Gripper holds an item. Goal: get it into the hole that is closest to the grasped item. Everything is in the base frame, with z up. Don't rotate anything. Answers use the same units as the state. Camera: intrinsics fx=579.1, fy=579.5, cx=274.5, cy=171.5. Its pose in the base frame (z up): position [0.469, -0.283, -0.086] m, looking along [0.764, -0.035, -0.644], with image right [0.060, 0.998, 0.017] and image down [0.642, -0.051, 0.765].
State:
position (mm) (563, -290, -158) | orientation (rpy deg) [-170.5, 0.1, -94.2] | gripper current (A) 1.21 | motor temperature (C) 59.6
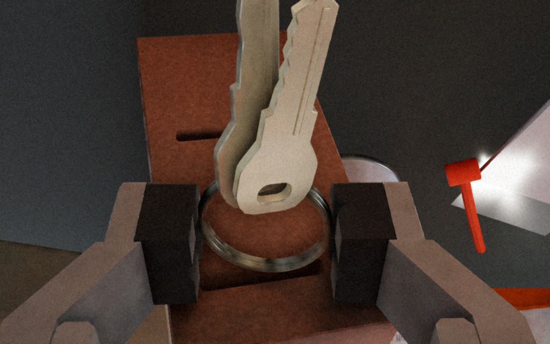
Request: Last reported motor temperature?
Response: 59.6 C

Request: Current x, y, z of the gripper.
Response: (563, -290, -158)

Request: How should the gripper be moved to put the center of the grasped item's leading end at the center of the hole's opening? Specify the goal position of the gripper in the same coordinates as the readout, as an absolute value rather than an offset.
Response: (566, -290, -158)
